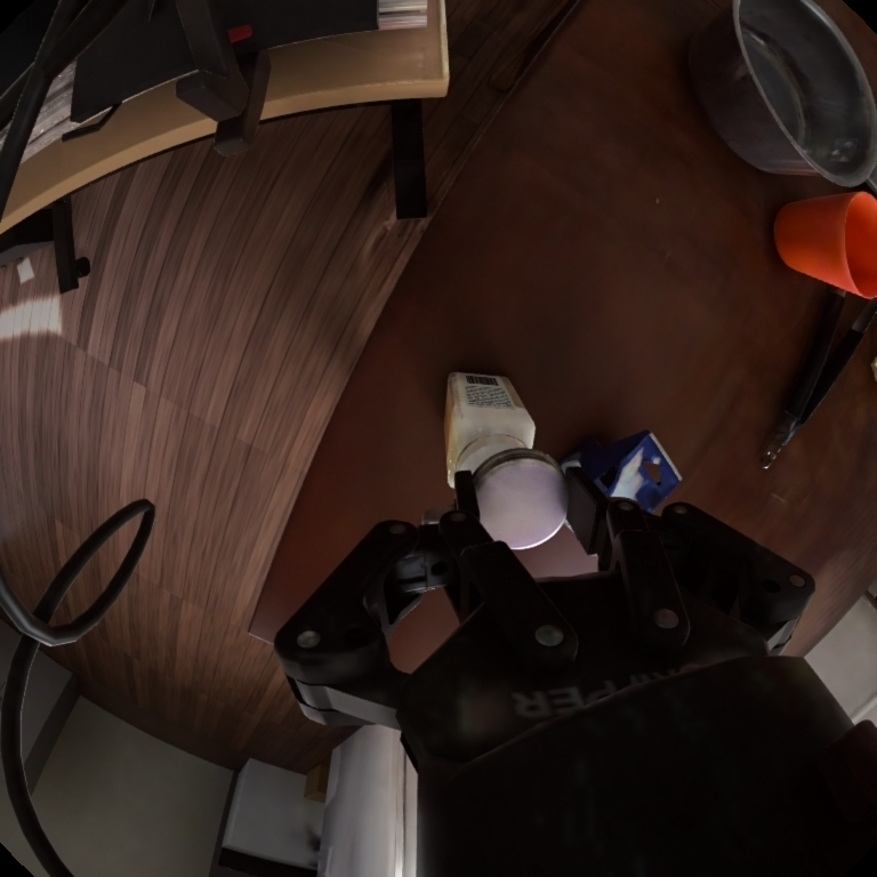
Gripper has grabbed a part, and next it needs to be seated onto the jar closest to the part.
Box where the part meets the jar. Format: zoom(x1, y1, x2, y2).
zoom(430, 420, 610, 600)
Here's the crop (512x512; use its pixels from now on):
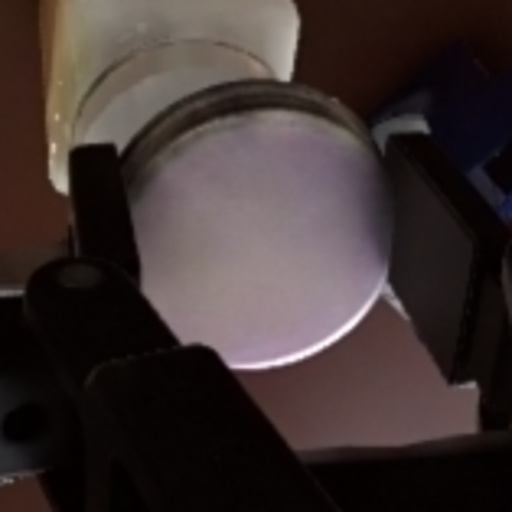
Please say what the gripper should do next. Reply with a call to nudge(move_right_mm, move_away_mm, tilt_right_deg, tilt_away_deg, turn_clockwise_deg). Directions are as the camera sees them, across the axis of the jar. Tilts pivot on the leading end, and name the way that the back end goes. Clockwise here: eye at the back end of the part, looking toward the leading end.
nudge(-6.0, 0.5, -1, 6, 0)
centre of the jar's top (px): [193, 172]
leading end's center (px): [246, 215]
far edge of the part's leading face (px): [281, 331]
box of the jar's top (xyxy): [75, 66, 309, 268]
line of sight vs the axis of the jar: 33°
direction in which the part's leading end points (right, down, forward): [-0.01, -0.33, 0.94]
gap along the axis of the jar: 17 mm
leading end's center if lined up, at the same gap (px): [209, 229]
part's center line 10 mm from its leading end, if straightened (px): [259, 253]
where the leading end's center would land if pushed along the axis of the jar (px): [227, 159]
